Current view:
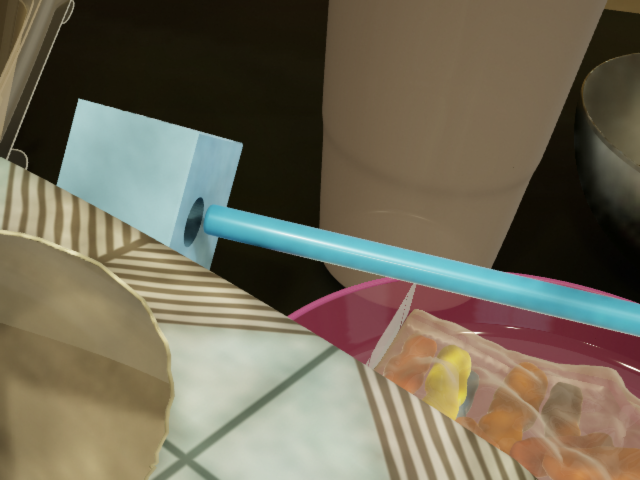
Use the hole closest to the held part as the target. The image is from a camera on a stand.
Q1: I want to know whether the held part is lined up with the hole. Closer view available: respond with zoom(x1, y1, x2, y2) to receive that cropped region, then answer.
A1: zoom(160, 120, 360, 320)
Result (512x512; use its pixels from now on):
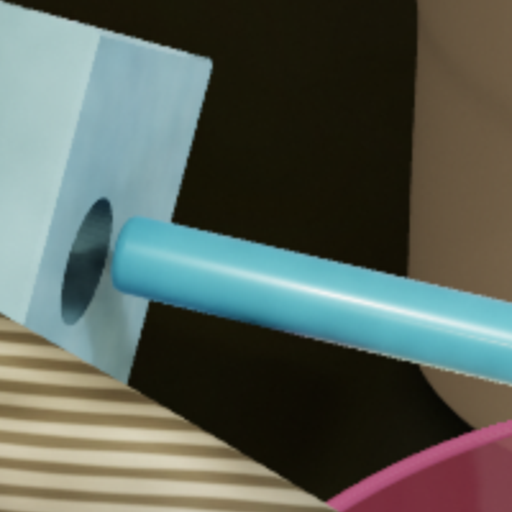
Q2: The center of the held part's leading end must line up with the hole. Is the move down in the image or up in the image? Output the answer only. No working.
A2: Down
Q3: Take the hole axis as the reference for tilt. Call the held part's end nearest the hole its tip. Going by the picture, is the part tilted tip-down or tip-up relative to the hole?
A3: tip-down
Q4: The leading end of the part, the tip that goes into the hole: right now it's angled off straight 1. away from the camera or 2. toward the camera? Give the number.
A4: 2
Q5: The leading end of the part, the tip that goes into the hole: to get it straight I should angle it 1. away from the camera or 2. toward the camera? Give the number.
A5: 1
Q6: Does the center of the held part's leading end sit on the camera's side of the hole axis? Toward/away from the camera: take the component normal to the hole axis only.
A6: Yes
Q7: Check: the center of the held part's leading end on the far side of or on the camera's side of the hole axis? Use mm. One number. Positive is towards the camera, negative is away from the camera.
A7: +1.3
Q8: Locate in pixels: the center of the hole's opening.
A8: [86, 261]
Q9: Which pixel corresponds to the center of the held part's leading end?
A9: [118, 251]
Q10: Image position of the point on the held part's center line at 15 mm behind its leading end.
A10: [278, 289]
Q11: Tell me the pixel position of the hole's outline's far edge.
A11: [104, 266]
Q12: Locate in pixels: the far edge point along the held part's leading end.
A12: [125, 254]
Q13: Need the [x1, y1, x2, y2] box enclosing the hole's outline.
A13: [60, 197, 112, 325]
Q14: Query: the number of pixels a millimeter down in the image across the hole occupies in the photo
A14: 10.9
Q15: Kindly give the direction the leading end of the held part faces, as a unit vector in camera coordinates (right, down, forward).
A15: [-0.97, -0.23, 0.08]
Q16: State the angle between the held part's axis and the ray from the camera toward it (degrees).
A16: 79
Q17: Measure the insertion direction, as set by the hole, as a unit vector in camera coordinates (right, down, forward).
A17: [-0.95, -0.27, 0.15]
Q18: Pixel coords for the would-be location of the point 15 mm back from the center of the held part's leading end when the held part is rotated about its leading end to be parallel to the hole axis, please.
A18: [274, 296]
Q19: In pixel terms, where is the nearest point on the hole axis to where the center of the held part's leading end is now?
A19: [116, 270]
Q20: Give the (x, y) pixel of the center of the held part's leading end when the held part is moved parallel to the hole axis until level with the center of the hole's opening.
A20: [88, 242]
